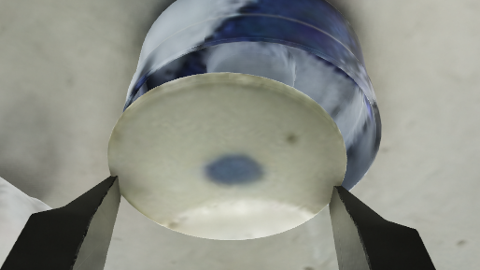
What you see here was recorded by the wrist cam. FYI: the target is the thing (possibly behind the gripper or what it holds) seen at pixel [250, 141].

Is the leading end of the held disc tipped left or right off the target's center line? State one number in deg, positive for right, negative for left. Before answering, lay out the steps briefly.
Leading end at (227, 161)
10 mm back along its center line: (225, 192)
If it were straight, that would be at (225, 192)
The difference has a component of 0.1 px right
At about 4.3 px/mm, that's 0.1 / 4.3 = 0.0 mm
Its back end leans asin(0.0 / 10) = 0° that way
Answer: 0
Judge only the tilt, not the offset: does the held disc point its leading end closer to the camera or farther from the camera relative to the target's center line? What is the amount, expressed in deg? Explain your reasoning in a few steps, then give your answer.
Leading end at (227, 161)
10 mm back along its center line: (225, 192)
If it were straight, that would be at (225, 192)
The difference has a component of 0.2 px farther from the camera
At about 2.8 px/mm, that's 0.2 / 2.8 = 0.1 mm
Its back end leans asin(0.1 / 10) = 1° that way, so its leading end points closer to the camera
Answer: Closer, 1°
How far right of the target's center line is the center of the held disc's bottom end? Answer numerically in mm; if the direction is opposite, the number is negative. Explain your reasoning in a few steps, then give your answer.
Leading end at (227, 161), target at (250, 141)
Gap along the axis ≈ 1.4 mm
Pushed straight on, it lands at (227, 156)
Its miss has a component of 22.8 px left
Scale that way ≈ 4.14 px/mm
Offset = 22.8 / 4.14 = 5.5 mm
Answer: -5.5
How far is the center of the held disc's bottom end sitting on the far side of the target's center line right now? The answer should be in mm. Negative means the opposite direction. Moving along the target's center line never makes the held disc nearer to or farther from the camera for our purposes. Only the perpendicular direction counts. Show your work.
Leading end at (227, 161), target at (250, 141)
Gap along the axis ≈ 1.4 mm
Pushed straight on, it lands at (227, 156)
Its miss has a component of 16.3 px farther from the camera
Scale that way ≈ 2.87 px/mm
Offset = 16.3 / 2.87 = 5.7 mm
Answer: 5.7
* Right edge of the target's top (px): (381, 144)
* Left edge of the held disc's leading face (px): (109, 157)
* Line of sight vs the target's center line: 45°
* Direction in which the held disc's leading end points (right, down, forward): [0.02, -0.68, 0.73]
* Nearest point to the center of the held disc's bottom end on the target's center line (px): (250, 145)
